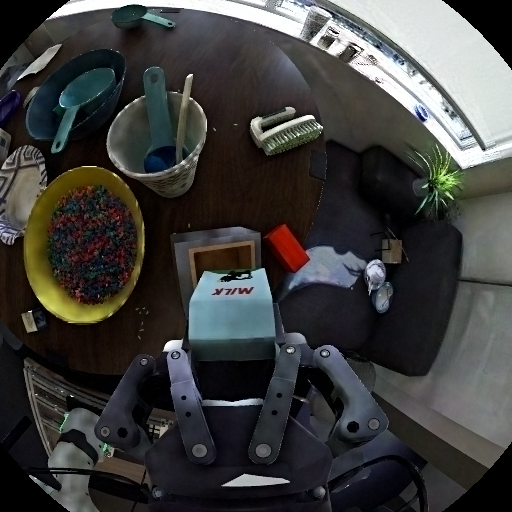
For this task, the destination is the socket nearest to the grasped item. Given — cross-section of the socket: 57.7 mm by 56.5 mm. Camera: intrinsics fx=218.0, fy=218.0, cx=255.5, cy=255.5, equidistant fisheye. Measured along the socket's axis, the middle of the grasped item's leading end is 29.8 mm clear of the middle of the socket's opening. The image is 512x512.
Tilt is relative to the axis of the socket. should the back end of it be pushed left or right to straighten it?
right
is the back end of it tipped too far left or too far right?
left
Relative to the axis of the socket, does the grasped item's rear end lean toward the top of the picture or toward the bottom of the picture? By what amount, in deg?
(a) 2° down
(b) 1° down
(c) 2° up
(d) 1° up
a
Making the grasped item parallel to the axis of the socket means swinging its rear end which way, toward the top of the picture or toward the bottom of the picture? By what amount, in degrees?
2° up
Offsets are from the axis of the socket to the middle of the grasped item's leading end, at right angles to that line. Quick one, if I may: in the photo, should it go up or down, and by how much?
Up, 8.5 mm
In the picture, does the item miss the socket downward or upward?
It misses downward in the picture.
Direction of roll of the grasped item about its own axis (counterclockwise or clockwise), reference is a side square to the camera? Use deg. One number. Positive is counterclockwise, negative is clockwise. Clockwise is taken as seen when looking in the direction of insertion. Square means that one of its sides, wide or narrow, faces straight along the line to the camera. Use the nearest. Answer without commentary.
7
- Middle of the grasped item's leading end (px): [236, 296]
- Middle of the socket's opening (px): [225, 276]
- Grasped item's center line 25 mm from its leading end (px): [235, 310]
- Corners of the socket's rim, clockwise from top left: [193, 252], [251, 244], [252, 296], [200, 308]
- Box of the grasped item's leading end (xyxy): [203, 267, 266, 321]
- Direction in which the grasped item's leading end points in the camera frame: [-0.05, -0.28, 0.96]
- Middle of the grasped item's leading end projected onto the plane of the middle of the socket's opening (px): [225, 284]
